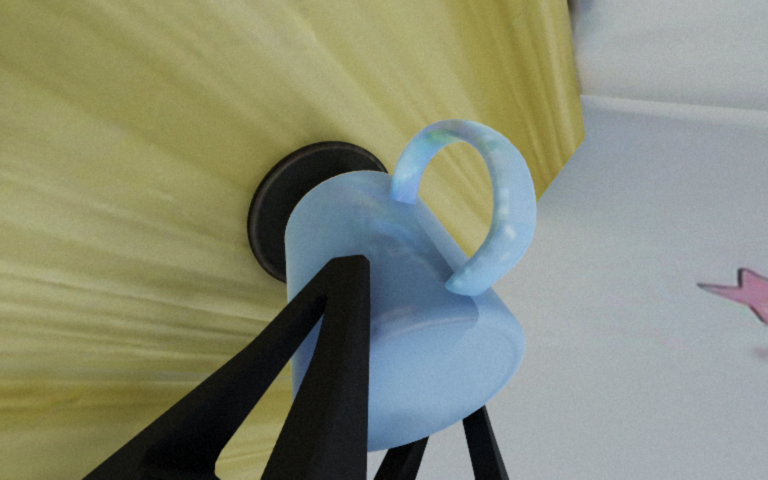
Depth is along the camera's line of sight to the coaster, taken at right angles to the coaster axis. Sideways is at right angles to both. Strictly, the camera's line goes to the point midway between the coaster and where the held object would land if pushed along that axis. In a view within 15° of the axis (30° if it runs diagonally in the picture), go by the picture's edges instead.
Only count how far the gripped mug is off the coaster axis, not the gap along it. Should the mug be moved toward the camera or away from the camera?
away from the camera
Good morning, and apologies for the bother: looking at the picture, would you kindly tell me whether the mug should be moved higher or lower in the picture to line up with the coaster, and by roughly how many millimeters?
Lower, by 5.0 mm
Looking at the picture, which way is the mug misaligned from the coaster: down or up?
Up
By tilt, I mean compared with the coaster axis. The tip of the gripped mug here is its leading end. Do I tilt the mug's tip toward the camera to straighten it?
Yes.
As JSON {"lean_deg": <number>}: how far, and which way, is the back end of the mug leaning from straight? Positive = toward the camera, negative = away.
{"lean_deg": 8.4}
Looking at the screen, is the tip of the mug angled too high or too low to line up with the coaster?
Too high
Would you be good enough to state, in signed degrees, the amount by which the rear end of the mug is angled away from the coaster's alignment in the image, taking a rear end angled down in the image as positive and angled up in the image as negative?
+16.5°
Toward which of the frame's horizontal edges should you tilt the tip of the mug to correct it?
Toward the bottom edge
